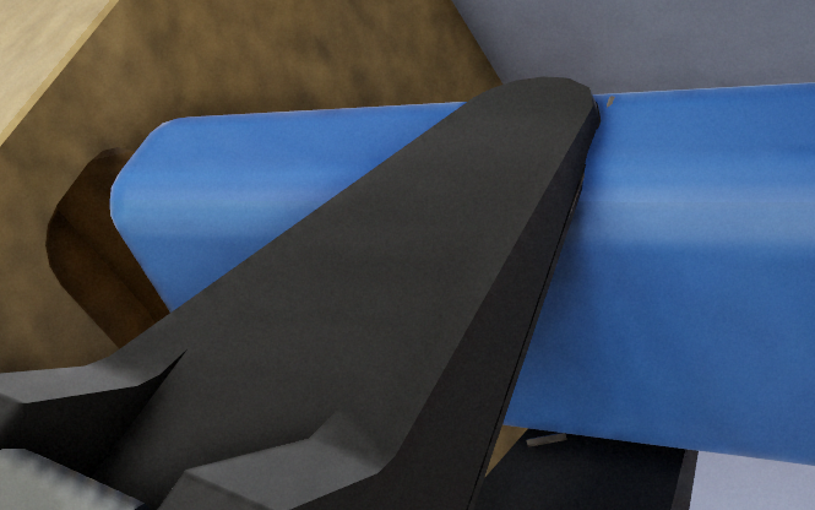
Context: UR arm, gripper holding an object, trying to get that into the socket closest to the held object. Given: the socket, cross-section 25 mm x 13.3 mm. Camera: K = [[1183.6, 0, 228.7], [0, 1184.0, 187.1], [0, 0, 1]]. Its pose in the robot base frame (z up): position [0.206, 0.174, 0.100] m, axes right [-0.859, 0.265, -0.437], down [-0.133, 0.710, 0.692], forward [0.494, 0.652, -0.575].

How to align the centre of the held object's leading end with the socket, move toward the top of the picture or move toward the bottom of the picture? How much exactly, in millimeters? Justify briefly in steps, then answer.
Leading end at [180, 257], socket at [169, 294]
Gap along the axis ≈ 1.6 mm
Pushed straight in, it lands at [166, 259]
Its miss has a component of 34.7 px toward the top of the picture
Scale that way ≈ 12.54 px/mm
Offset = 34.7 / 12.54 = 2.8 mm
So: down, 2.8 mm

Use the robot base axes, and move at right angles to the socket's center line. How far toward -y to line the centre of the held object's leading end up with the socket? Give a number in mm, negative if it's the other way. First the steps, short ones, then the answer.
Move toward the bottom of the picture ≈ 2.8 mm, along [-0.27, 0.69, 0.67]
Move away from the viewer ≈ -0.2 mm, along [-0.24, 0.63, -0.74]
y: 2.8 × 0.69 + -0.2 × 0.63 = 1.8 mm
So: -1.8

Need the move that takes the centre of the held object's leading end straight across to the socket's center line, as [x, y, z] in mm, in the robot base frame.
[-0.7, 1.8, 2.0]

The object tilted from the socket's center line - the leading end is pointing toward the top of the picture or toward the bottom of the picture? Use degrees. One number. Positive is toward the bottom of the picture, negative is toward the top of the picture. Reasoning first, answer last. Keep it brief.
Leading end at [180, 257]
30 mm back along its center line: [537, 274]
If it were straight, that would be at [510, 213]
The difference has a component of 64.0 px toward the bottom of the picture
At about 16.08 px/mm, that's 64.0 / 16.08 = 4.0 mm
Its rear end leans asin(4.0 / 30) = 8° that way, so its leading end points toward the top of the picture
So: -8

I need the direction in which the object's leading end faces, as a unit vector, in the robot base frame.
[0.98, 0.21, -0.02]

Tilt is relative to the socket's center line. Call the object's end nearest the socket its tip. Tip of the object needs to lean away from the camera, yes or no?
Yes

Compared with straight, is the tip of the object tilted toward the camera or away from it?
The tip is tilted 5° toward the camera.

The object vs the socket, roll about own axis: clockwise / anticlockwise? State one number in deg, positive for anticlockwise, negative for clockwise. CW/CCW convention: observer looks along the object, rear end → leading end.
-1

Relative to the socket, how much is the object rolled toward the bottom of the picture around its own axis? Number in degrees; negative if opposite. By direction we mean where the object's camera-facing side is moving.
-1

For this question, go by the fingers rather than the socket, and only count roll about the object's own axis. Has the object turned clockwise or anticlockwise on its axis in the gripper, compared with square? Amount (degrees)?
clockwise, 3 degrees

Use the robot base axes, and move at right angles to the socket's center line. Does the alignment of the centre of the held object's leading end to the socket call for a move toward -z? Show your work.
Move toward the bottom of the picture ≈ 2.8 mm, along [-0.27, 0.69, 0.67]
Move away from the viewer ≈ -0.2 mm, along [-0.24, 0.63, -0.74]
z: 2.8 × 0.67 + -0.2 × -0.74 = 2.0 mm
So: no
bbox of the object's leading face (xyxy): [96, 135, 252, 377]
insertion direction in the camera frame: [-0.71, 0.13, 0.70]
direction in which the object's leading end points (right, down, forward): [-0.78, 0.00, 0.63]
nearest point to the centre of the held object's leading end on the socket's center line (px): [182, 292]
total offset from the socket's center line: 2.8 mm
